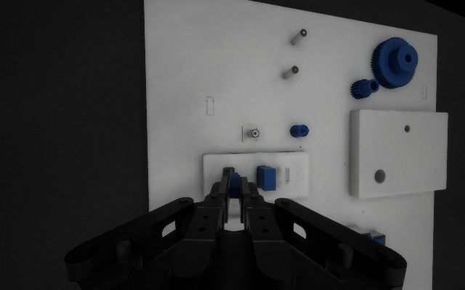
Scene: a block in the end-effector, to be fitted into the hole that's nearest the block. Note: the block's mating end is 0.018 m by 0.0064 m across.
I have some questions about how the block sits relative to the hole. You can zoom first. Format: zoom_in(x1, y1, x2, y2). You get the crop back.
zoom_in(190, 130, 290, 230)
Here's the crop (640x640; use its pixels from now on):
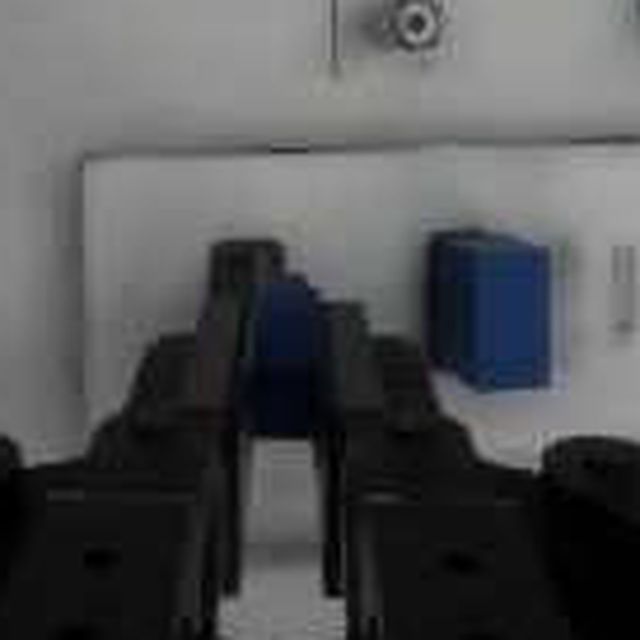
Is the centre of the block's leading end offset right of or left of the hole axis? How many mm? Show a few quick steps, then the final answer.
Leading end at [283, 329], hole at [248, 315]
Gap along the axis ≈ 3.3 mm
Pushed straight in, it lands at [278, 324]
Its miss has a component of 30.5 px right
Scale that way ≈ 6.29 px/mm
Offset = 30.5 / 6.29 = 4.8 mm
So: Right, 4.8 mm
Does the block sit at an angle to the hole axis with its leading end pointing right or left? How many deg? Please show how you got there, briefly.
Leading end at [283, 329]
20 mm back along its center line: [283, 383]
If it were straight, that would be at [320, 362]
The difference has a component of 35.1 px left
At about 7.15 px/mm, that's 35.1 / 7.15 = 4.9 mm
Its back end leans asin(4.9 / 20) = 14° that way, so its leading end points right
So: Right, 14°
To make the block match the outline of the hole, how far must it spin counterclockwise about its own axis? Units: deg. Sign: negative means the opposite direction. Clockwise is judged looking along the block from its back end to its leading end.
1
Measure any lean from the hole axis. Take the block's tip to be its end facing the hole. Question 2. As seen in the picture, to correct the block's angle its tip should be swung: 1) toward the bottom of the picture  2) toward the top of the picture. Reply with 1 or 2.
1
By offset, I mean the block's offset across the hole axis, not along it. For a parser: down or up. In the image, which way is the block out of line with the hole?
down
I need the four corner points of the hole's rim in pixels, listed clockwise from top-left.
[223, 254], [271, 252], [272, 375], [224, 378]
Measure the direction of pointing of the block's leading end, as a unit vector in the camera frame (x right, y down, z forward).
[0.01, -0.17, 0.99]
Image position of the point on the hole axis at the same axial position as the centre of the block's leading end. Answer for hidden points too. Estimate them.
[252, 320]
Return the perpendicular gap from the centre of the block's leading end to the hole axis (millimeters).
5.1 mm
